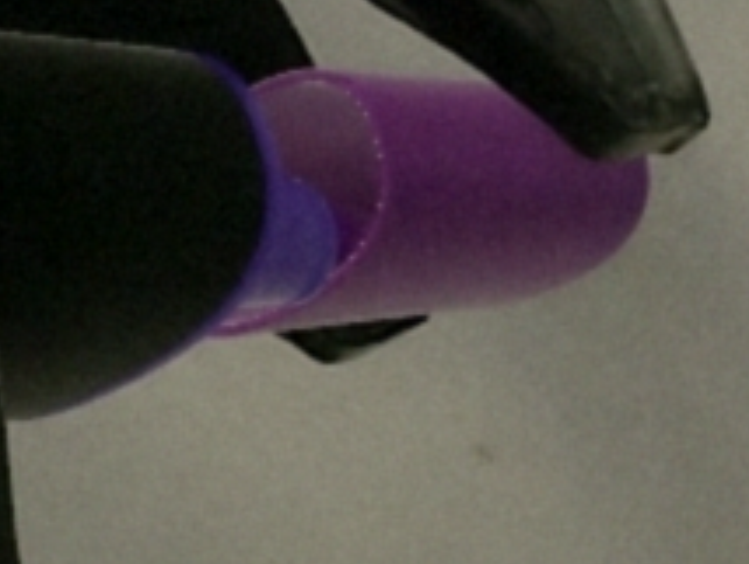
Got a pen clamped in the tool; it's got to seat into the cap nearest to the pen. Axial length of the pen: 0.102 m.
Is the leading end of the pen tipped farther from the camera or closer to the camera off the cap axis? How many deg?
farther, 11.9°
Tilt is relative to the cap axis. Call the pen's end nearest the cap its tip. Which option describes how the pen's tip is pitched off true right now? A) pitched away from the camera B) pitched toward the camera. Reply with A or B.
A
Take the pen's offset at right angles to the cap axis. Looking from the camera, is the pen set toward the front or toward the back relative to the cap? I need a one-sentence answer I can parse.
It is set toward the front.
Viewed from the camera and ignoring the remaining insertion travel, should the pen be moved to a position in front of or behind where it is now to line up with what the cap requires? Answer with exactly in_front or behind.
behind
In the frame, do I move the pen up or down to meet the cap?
up
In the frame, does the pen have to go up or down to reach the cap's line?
It has to go up in the frame.
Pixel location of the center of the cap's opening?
(255, 206)
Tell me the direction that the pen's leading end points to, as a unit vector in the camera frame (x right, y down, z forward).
[0.48, 0.04, 0.88]
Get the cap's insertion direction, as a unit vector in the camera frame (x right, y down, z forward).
[0.65, 0.00, 0.76]
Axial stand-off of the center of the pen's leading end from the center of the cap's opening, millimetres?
3.0 mm
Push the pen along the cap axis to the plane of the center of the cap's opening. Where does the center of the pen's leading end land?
(378, 241)
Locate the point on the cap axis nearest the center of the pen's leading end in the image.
(222, 207)
